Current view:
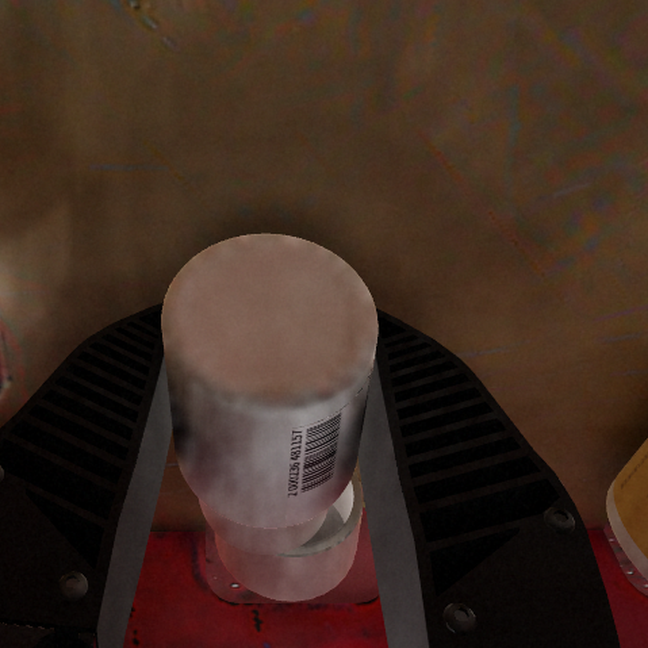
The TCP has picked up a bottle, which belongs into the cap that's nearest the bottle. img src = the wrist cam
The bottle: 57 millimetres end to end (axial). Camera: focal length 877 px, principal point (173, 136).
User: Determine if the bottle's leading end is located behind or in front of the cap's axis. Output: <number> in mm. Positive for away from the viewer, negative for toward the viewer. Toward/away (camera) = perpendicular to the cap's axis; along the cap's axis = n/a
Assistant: -3

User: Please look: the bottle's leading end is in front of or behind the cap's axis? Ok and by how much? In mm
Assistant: 3 mm in front

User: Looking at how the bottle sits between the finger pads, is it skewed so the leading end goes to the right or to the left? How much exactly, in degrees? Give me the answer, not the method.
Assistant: 0°

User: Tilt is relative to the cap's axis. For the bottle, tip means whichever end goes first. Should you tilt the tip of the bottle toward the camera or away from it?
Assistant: toward

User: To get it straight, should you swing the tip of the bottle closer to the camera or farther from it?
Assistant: closer

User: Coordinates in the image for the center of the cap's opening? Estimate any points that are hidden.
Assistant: (287, 488)

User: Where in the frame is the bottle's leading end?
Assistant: (263, 488)

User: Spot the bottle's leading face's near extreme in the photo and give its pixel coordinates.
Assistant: (259, 554)

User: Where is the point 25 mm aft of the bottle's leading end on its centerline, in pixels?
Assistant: (265, 420)

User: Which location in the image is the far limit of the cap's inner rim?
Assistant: (288, 436)

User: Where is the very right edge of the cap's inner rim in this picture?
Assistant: (354, 494)

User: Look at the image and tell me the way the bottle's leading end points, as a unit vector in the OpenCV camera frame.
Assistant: [0.05, 0.75, 0.66]

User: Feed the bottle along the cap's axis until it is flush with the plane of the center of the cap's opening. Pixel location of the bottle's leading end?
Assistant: (263, 498)

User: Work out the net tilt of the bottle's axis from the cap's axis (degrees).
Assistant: 12
